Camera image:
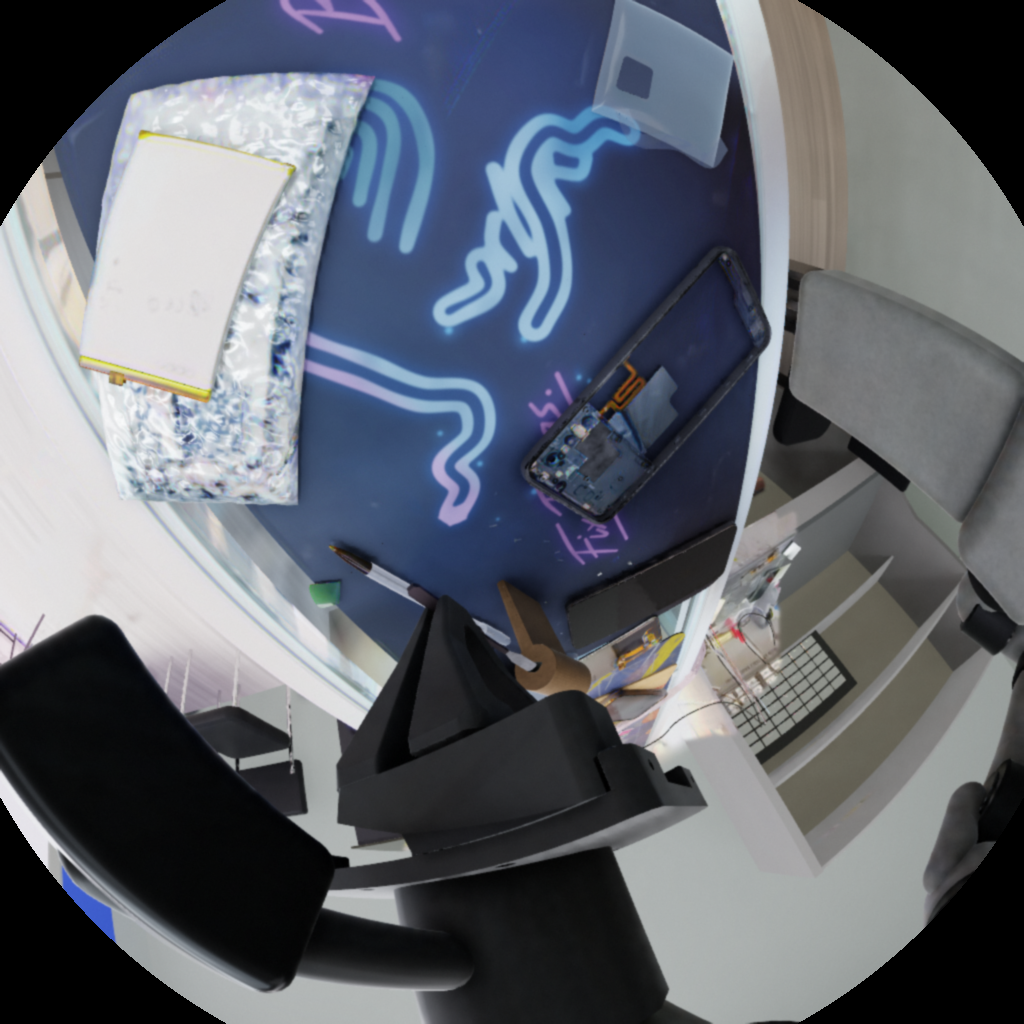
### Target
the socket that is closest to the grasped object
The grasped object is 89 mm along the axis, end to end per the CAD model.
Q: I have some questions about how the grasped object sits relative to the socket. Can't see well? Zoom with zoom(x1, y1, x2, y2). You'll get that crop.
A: zoom(490, 620, 590, 720)
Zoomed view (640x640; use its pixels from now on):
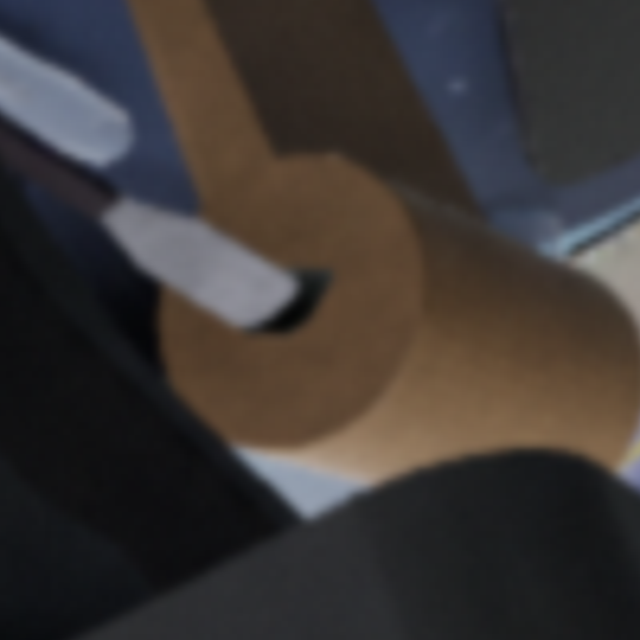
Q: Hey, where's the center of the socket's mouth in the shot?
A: (287, 301)
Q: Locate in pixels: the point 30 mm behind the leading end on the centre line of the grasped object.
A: (69, 179)
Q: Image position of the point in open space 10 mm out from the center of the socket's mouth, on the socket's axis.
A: (224, 276)
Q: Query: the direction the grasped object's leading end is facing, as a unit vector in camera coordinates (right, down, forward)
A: [0.53, 0.59, 0.61]
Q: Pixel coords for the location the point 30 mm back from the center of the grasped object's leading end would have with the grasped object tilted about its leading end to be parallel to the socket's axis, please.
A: (57, 223)
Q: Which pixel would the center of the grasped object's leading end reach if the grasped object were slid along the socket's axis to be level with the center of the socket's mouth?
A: (336, 331)
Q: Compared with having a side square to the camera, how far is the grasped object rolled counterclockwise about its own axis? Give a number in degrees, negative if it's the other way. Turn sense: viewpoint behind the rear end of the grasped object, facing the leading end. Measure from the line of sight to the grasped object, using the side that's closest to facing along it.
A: -25
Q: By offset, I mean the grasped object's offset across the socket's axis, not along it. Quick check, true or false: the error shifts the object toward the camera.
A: True
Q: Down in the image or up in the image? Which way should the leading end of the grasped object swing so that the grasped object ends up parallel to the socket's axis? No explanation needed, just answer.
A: up
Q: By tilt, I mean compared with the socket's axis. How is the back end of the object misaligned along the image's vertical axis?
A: Tilted up
